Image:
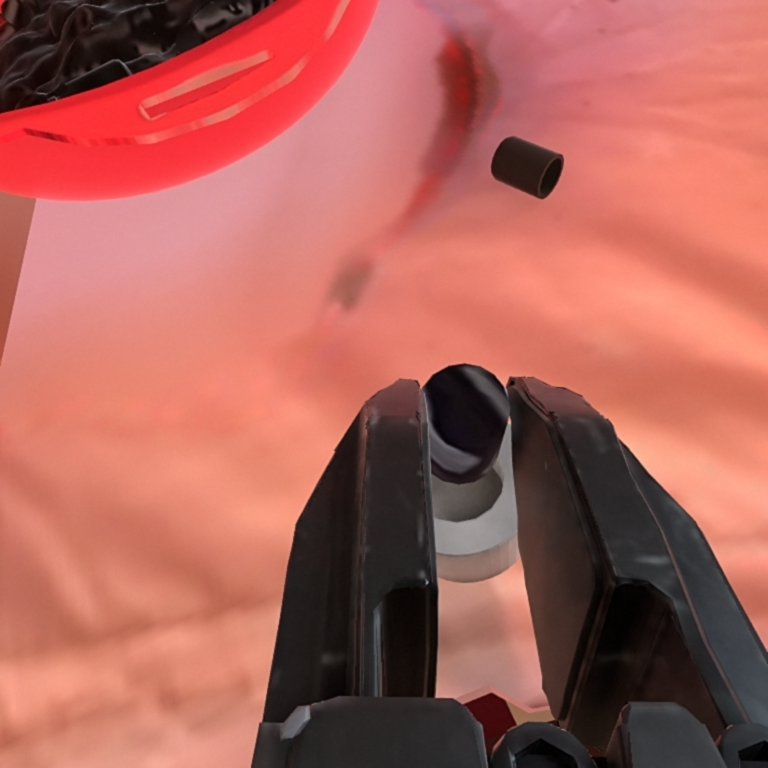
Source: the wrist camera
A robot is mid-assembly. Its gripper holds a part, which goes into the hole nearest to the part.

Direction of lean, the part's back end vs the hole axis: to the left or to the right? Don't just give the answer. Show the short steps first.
Bottom at (458,446)
20 mm back along its center line: (465,394)
If it were straight, that would be at (449,394)
The difference has a component of 16.3 px to the right
At about 6.43 px/mm, that's 16.3 / 6.43 = 2.5 mm
Its back end leans asin(2.5 / 20) = 7° that way, so its bottom points to the left
Answer: right
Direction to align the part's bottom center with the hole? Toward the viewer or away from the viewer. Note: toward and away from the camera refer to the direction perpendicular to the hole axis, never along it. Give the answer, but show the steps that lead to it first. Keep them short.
Bottom at (458,446), hole at (456,475)
Gap along the axis ≈ 22.5 mm
Pushed straight in, it lands at (465,489)
Its miss has a component of 14.5 px toward the viewer
Scale that way ≈ 4.37 px/mm
Offset = 14.5 / 4.37 = 3.3 mm
Answer: away
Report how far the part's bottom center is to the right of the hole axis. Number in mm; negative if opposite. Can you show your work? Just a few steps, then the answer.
Bottom at (458,446), hole at (456,475)
Gap along the axis ≈ 22.5 mm
Pushed straight in, it lands at (465,489)
Its miss has a component of 7.1 px to the right
Scale that way ≈ 4.63 px/mm
Offset = 7.1 / 4.63 = 1.5 mm
Answer: 1.5
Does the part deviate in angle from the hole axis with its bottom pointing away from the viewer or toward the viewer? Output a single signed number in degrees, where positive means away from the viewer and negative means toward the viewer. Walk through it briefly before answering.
Bottom at (458,446)
20 mm back along its center line: (465,394)
If it were straight, that would be at (449,394)
The difference has a component of 2.7 px toward the viewer
At about 5.6 px/mm, that's 2.7 / 5.6 = 0.5 mm
Its back end leans asin(0.5 / 20) = 1° that way, so its bottom points away from the viewer
Answer: 1
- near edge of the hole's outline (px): (464,521)
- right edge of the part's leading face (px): (498,441)
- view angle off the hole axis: 22 degrees
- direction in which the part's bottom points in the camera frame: [0.05, 0.49, 0.87]
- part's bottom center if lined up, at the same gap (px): (447,432)
